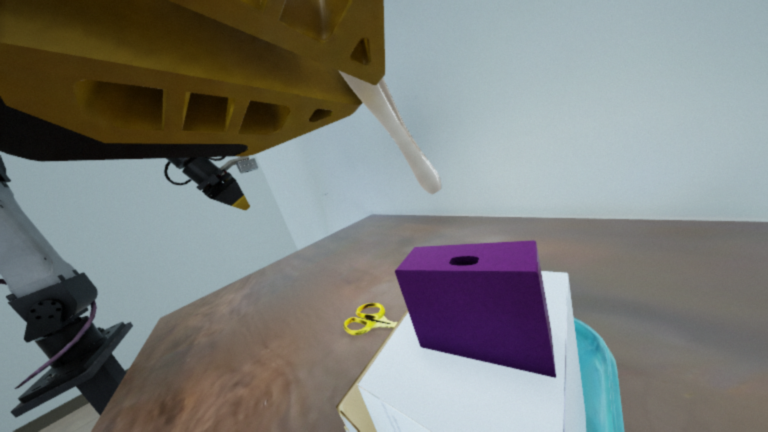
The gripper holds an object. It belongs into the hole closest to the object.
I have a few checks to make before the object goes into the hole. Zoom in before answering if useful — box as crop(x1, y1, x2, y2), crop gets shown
crop(290, 100, 520, 330)
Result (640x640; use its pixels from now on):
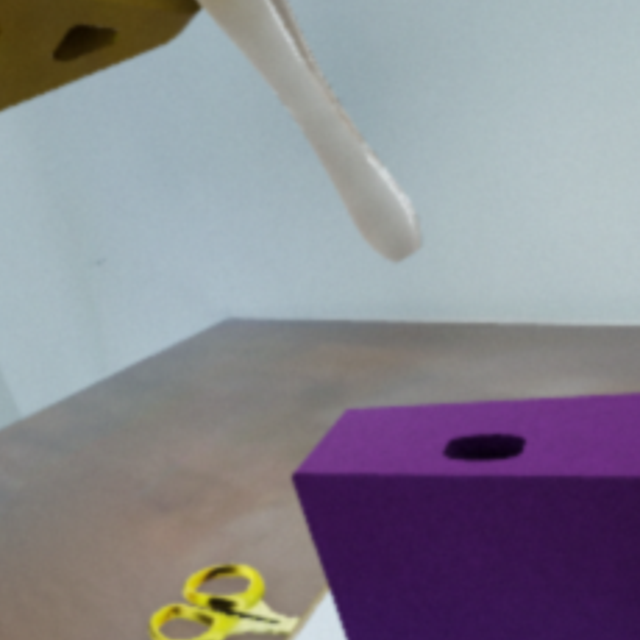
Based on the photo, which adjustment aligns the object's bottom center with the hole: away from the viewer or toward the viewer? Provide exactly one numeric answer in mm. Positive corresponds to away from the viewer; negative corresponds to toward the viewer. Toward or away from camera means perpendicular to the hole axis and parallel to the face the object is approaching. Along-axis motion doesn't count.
4.0
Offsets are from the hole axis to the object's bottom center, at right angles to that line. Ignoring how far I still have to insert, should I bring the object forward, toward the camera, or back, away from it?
I should bring it back.
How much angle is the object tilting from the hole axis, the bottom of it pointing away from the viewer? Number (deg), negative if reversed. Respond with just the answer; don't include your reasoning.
-10
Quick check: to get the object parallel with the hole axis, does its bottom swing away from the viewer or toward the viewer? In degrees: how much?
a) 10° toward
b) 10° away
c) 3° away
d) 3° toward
b
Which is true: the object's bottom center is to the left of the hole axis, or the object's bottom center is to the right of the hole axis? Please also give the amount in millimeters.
2.6 mm left
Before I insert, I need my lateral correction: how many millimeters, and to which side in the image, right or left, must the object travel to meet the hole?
2.6 mm, right
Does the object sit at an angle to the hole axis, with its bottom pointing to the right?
Yes
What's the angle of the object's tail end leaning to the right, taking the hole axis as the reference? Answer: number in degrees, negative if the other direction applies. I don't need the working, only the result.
-17
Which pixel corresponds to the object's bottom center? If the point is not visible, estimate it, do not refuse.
(408,255)
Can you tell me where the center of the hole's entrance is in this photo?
(483,447)
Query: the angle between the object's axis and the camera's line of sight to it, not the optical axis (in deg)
89
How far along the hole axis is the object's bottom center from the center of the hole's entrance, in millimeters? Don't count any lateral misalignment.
26.2 mm
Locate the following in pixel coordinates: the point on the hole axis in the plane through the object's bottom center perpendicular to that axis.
(430,242)
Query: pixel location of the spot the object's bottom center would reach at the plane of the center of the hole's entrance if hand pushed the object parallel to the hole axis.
(465,468)
